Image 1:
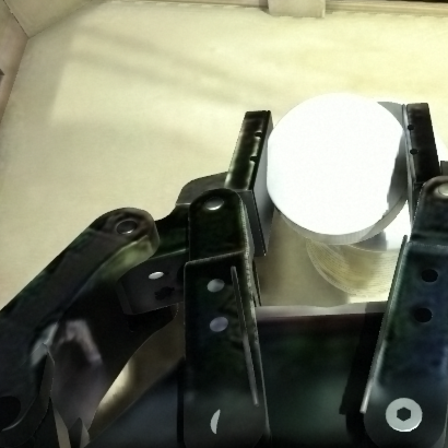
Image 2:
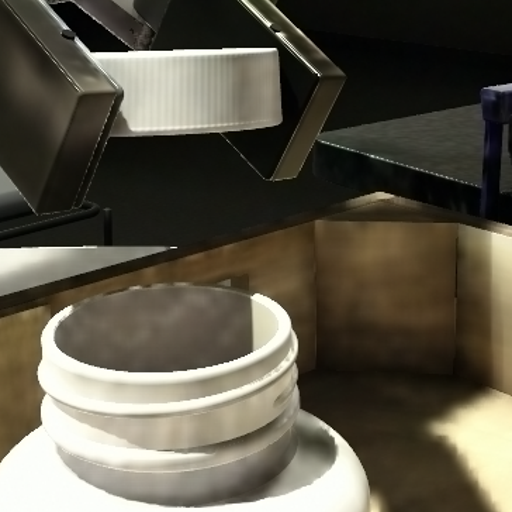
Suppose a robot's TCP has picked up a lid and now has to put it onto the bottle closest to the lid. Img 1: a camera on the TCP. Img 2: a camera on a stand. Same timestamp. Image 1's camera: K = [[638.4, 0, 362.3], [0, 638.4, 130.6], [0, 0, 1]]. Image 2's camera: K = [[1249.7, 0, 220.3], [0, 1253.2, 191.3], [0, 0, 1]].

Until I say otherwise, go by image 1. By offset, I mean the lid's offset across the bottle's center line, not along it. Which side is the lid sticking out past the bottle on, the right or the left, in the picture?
left

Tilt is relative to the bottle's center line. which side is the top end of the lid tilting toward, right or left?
left

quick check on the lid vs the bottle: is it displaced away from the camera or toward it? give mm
toward the camera, 23.7 mm

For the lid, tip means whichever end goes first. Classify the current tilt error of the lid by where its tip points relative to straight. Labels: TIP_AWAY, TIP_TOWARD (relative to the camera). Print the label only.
TIP_AWAY

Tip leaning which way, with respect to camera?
Away from the camera.
